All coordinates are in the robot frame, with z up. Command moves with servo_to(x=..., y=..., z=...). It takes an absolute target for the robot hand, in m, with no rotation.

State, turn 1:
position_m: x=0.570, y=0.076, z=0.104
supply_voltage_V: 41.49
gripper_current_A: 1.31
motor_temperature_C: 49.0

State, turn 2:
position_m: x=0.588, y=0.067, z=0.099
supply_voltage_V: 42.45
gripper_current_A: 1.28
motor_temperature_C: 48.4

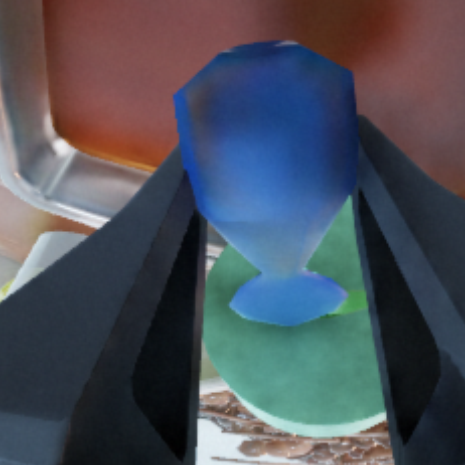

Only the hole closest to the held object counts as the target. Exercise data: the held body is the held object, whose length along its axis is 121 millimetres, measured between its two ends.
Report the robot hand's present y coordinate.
0.067 m
